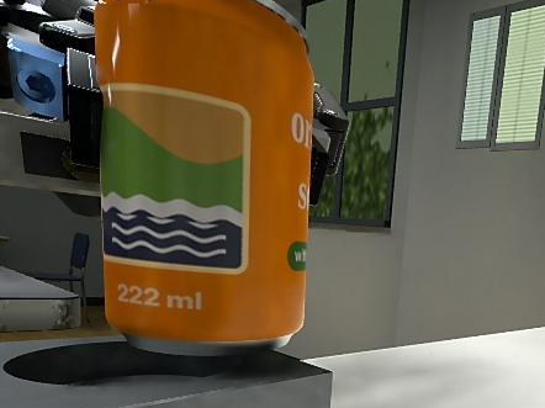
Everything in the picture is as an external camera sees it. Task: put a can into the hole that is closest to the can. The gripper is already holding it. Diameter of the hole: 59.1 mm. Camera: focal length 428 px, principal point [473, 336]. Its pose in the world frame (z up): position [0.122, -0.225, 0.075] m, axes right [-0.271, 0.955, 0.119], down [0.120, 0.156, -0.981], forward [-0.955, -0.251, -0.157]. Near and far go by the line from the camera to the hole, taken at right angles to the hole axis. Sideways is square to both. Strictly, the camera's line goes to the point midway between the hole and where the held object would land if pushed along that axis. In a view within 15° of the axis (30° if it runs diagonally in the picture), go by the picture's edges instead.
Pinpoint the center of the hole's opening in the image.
[138, 359]

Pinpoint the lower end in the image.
[214, 340]

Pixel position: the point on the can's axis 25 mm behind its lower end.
[215, 269]

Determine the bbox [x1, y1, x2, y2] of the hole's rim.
[2, 340, 241, 386]

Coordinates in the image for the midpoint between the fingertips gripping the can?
[221, 166]

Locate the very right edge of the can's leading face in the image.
[288, 339]

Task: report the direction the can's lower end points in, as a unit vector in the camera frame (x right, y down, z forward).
[-0.11, 0.98, 0.17]

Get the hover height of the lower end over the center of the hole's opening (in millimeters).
6.0

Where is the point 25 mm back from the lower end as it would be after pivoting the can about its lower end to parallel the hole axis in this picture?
[216, 269]

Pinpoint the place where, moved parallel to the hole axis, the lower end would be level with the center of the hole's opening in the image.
[214, 356]

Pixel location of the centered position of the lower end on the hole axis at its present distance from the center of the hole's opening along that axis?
[137, 341]

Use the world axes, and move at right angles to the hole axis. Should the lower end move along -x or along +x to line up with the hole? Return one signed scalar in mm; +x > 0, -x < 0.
17.9

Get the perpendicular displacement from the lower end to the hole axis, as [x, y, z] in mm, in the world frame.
[17.9, -11.9, 0.0]

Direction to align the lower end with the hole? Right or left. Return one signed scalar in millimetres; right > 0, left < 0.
-21.4

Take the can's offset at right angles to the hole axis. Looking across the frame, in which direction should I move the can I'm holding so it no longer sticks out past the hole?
To the left.

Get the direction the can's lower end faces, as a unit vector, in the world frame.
[-0.02, 0.00, -1.00]

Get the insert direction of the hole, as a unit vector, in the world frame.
[0.00, 0.00, -1.00]
